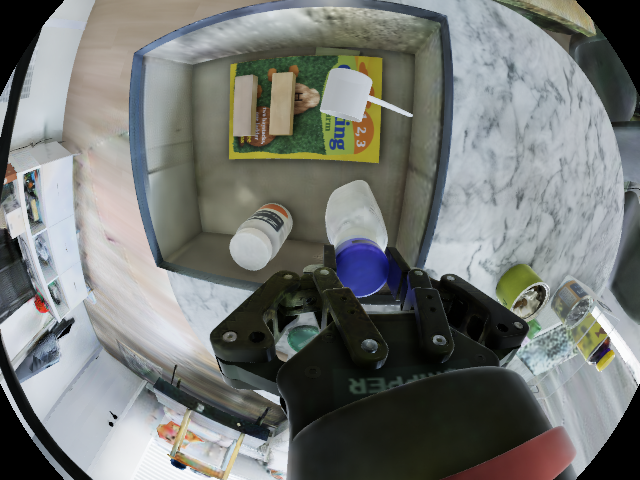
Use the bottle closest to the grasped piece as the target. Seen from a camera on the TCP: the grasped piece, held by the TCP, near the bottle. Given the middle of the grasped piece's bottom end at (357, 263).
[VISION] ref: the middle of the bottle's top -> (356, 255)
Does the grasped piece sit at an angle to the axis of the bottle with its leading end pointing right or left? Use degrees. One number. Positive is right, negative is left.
-8
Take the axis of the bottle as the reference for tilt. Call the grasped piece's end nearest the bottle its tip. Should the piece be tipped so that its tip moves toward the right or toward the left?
Its tip should move toward the right.
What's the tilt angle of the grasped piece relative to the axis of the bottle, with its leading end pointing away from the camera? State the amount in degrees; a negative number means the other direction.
6
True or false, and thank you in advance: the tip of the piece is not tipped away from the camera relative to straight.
False
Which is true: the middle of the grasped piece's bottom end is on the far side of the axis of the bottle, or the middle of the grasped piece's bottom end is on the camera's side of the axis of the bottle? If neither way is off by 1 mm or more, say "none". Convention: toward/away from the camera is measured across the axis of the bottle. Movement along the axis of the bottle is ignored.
Camera's side
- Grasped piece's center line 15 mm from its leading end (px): (360, 272)
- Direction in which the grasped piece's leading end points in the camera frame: [0.01, -0.32, 0.95]
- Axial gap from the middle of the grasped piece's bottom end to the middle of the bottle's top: 16.3 mm
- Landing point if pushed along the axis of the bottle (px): (357, 252)
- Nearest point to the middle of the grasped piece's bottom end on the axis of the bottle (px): (356, 266)
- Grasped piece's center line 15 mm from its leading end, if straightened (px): (357, 274)
